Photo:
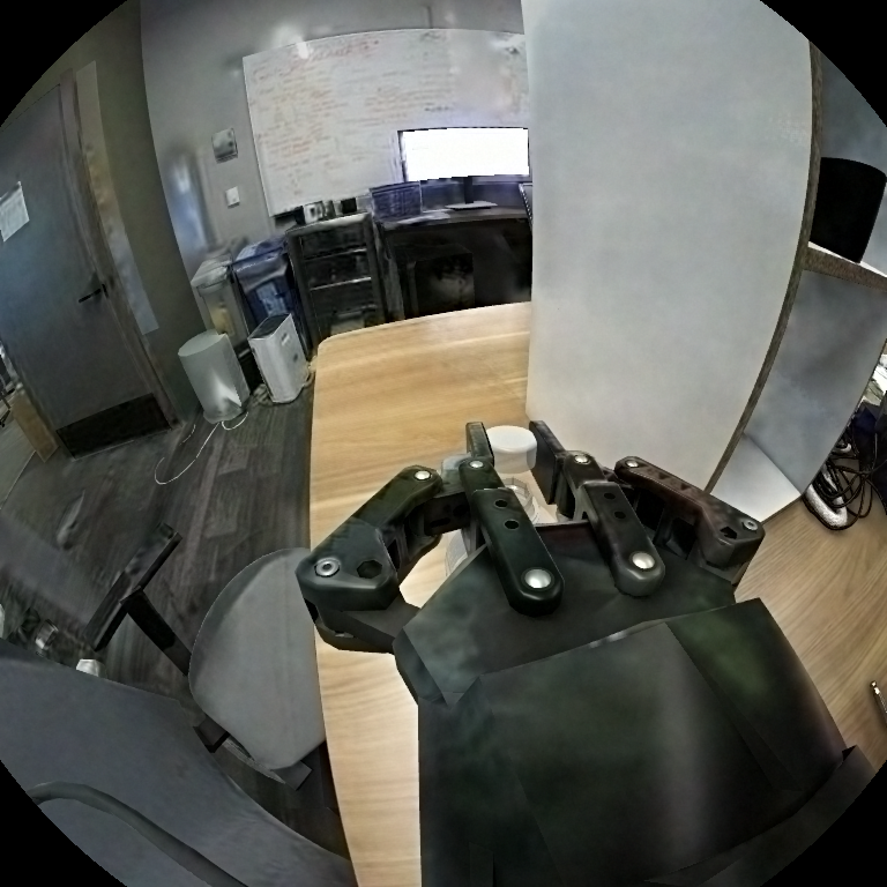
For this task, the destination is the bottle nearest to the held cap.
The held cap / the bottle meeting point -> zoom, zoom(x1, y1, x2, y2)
zoom(430, 390, 570, 530)
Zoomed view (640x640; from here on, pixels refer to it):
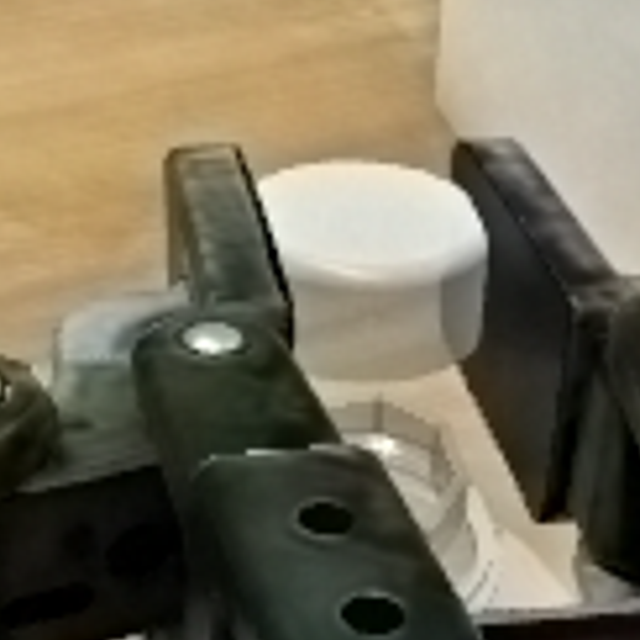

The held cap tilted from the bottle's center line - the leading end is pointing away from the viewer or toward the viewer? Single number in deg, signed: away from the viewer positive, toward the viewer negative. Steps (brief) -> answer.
If it were straight, the held cap would be seen about 46° from end-on
It's seen about 61° from end-on
Its top leans 61 - 46 = 15° away from the viewer, so its leading end points toward the viewer
=> -15

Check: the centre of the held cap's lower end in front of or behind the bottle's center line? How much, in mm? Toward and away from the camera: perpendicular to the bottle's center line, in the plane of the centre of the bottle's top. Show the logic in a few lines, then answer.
Leading end at [356, 315], bottle at [367, 464]
Gap along the axis ≈ 8.9 mm
Pushed straight on, it lands at [352, 378]
Its miss has a component of 84.6 px away from the viewer
Scale that way ≈ 7.51 px/mm
Offset = 84.6 / 7.51 = 11.3 mm
=> 11.3 mm behind
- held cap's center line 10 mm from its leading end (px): [361, 223]
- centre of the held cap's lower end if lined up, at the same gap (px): [372, 401]
